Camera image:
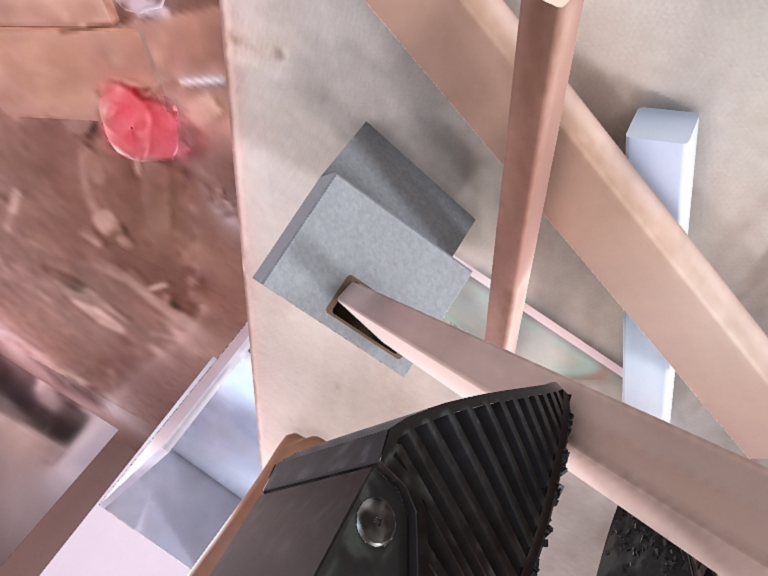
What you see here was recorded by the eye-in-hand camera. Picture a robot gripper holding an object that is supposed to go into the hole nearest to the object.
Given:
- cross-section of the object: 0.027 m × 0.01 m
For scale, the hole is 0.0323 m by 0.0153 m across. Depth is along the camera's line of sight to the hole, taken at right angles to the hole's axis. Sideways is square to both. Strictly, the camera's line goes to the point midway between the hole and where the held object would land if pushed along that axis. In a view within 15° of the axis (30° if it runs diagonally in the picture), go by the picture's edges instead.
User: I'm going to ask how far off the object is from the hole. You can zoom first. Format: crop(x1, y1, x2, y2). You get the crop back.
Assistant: crop(240, 190, 470, 420)
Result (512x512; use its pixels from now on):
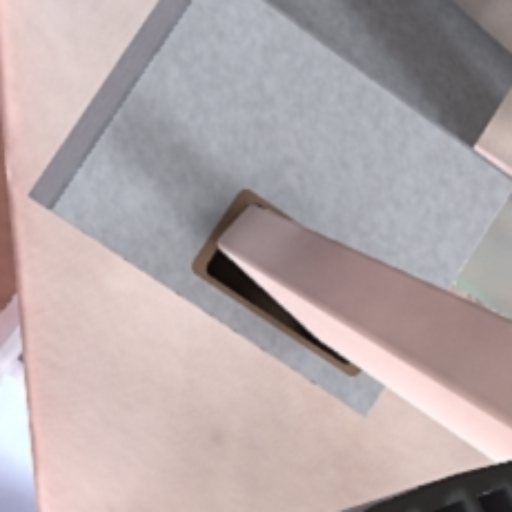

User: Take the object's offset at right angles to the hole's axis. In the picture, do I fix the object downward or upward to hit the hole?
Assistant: Fix it downward in the picture.

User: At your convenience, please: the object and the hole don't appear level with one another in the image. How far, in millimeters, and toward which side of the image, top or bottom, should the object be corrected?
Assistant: Toward the bottom, 1 mm

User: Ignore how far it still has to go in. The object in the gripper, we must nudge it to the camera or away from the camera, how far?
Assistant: Away from the camera, 3 mm.

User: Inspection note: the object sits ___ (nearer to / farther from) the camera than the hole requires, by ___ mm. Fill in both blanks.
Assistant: Nearer to, 3 mm

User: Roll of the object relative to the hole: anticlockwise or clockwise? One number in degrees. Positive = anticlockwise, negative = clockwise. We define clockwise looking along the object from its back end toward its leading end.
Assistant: -9

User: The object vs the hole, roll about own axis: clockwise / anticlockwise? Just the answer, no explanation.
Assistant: Clockwise

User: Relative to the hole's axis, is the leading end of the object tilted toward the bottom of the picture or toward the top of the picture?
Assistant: Up

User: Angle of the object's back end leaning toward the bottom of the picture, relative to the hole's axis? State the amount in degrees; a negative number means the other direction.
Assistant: +2
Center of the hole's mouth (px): (300, 283)
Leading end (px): (287, 272)
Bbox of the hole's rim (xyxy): [202, 198, 394, 367]
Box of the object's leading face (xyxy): [214, 201, 359, 343]
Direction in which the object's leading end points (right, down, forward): [-0.25, -0.10, 0.96]
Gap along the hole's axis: 1 mm
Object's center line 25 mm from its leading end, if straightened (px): (325, 289)
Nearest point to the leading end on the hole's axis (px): (302, 284)
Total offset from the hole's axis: 3 mm
